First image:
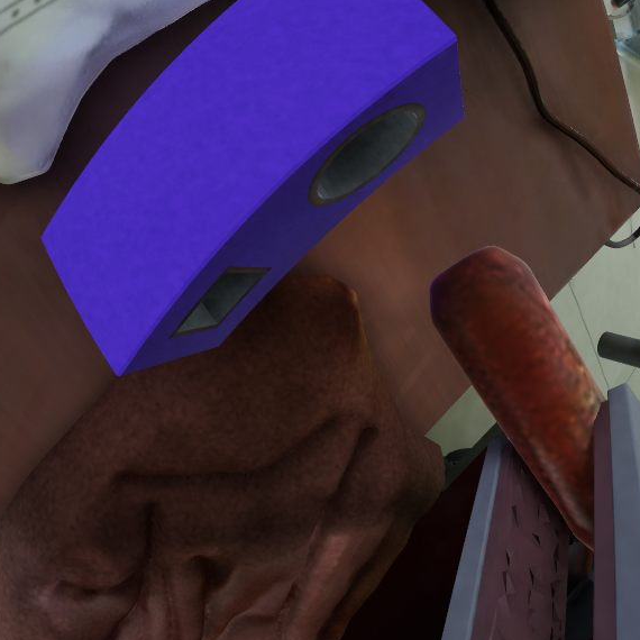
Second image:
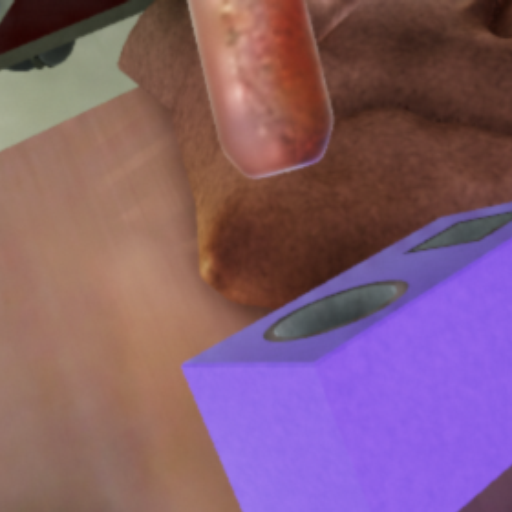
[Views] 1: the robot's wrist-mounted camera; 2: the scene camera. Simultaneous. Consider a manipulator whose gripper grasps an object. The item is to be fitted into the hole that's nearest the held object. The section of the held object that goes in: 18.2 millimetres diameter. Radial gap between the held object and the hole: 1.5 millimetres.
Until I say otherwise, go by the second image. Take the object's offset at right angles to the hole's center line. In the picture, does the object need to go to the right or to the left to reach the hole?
It needs to go to the left.
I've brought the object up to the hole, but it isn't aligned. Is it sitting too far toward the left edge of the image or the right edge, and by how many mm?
The right edge, 1 mm
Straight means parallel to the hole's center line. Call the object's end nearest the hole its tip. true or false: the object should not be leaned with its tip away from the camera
false
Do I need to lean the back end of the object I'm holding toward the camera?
Yes.
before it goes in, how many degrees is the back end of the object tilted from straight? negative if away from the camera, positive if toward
-5°
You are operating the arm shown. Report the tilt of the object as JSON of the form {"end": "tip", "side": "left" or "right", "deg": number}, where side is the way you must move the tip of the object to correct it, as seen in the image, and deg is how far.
{"end": "tip", "side": "right", "deg": 8}
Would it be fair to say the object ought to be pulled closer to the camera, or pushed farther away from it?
pushed
